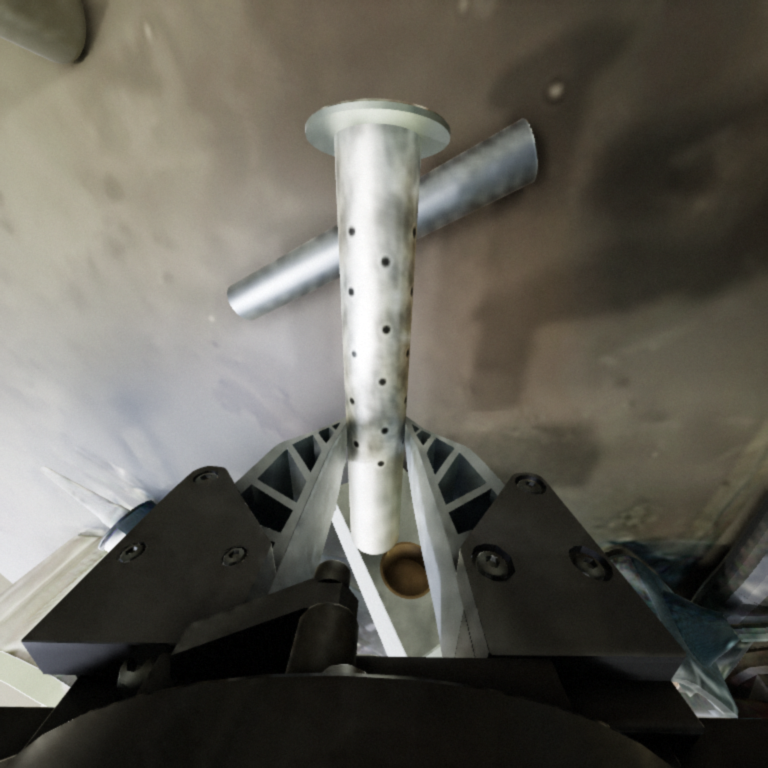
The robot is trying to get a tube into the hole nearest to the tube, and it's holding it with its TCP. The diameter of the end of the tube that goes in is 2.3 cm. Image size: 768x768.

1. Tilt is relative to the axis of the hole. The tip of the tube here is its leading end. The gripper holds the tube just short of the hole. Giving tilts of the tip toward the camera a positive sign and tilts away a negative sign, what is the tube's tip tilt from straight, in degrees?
+2°

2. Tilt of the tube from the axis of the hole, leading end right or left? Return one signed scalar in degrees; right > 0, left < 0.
1

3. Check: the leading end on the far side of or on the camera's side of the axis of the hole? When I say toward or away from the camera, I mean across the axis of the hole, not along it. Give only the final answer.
far side

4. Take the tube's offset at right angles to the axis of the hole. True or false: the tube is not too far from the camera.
False

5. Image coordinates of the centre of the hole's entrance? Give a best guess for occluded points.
(407, 567)

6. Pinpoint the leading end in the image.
(375, 532)

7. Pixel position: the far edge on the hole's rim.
(408, 544)

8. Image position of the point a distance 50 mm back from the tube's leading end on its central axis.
(375, 446)

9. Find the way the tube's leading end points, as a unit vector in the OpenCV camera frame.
[-0.02, 0.91, 0.41]

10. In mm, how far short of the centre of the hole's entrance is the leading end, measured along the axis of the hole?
21 mm

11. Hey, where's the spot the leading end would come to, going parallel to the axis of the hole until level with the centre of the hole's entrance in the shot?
(374, 559)

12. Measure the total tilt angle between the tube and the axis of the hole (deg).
2 degrees
